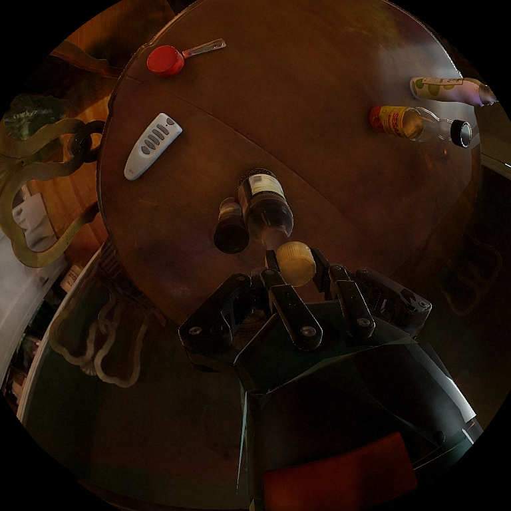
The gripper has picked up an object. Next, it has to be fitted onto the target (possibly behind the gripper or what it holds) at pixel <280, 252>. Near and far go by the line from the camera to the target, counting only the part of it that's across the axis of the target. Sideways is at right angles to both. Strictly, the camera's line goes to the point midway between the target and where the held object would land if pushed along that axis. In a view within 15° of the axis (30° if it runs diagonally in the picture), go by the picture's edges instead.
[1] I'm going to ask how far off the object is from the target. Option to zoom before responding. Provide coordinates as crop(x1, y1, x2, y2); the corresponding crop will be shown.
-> crop(250, 200, 350, 300)
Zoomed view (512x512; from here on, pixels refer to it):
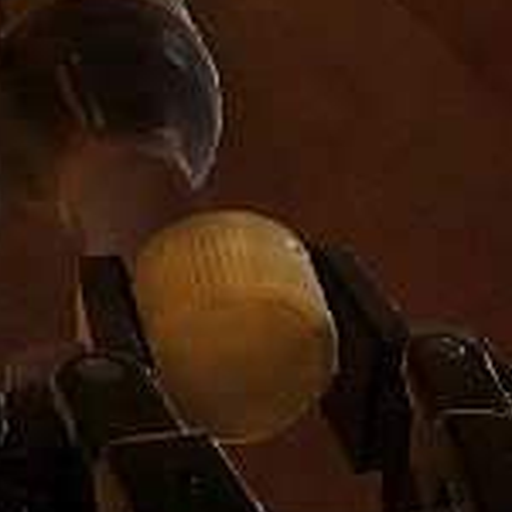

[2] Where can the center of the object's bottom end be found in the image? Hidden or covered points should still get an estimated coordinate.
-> (216, 297)

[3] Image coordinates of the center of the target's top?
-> (153, 265)

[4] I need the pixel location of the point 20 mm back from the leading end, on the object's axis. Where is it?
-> (237, 377)

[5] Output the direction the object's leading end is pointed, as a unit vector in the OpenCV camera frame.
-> [-0.01, -0.58, 0.81]

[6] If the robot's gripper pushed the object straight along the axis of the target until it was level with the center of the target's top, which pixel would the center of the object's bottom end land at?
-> (198, 251)

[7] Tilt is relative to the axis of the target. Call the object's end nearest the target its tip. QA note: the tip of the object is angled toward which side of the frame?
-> Right

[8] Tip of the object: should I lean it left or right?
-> Left.

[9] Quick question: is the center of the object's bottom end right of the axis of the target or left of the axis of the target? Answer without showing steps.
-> right

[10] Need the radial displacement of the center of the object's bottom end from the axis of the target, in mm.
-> 8.3 mm
